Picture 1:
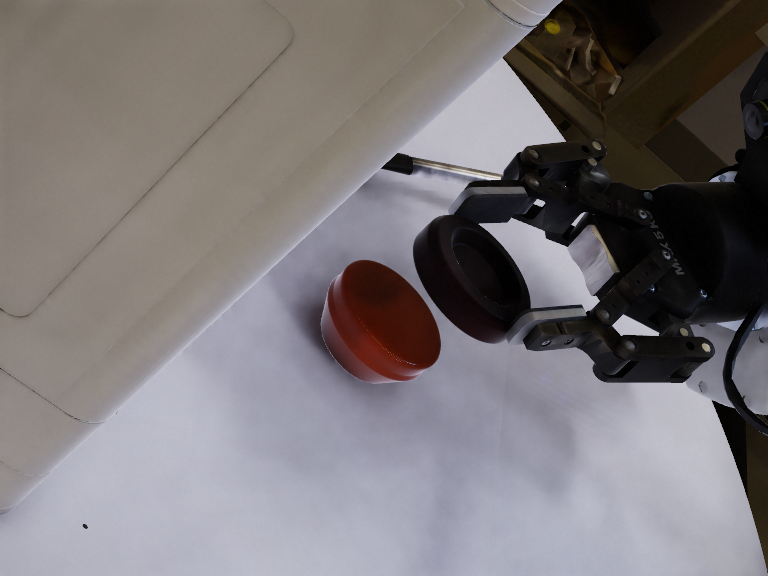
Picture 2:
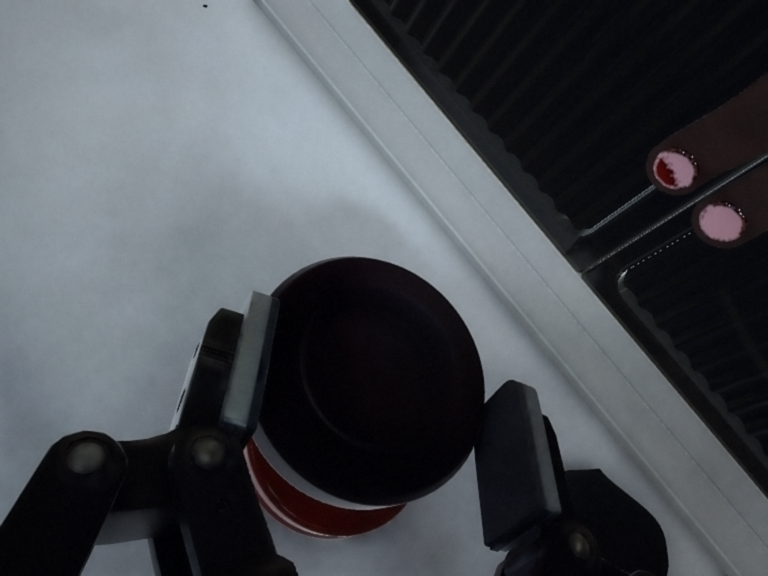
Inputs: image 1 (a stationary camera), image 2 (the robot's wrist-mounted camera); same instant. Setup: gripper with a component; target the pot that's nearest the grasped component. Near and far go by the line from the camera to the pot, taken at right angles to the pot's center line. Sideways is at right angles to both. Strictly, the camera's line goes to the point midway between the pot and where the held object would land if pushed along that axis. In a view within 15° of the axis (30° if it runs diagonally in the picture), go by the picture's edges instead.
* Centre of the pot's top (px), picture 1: x=394, y=311
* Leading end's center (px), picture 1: x=461, y=287
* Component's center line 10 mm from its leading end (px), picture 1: x=476, y=275
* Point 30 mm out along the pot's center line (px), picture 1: x=434, y=277
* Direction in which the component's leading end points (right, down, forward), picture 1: [-0.67, 0.55, 0.50]
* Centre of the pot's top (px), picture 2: x=343, y=431
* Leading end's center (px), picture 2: x=356, y=384
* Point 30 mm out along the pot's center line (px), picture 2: x=382, y=407
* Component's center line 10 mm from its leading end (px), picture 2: x=371, y=373
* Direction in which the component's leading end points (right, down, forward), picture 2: [-0.42, 0.41, 0.81]
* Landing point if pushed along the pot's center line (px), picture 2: x=306, y=421
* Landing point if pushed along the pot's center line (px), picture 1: x=404, y=334
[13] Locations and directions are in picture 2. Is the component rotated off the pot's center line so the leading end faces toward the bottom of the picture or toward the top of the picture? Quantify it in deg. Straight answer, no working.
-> Up, 1 degree
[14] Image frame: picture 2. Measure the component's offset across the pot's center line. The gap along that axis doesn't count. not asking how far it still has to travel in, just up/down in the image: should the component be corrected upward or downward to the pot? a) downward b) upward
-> a
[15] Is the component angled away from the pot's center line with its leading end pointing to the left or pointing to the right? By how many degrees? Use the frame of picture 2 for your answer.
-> Right, 1 degree
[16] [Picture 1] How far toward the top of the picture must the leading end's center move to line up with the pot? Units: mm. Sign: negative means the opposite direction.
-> 11.7
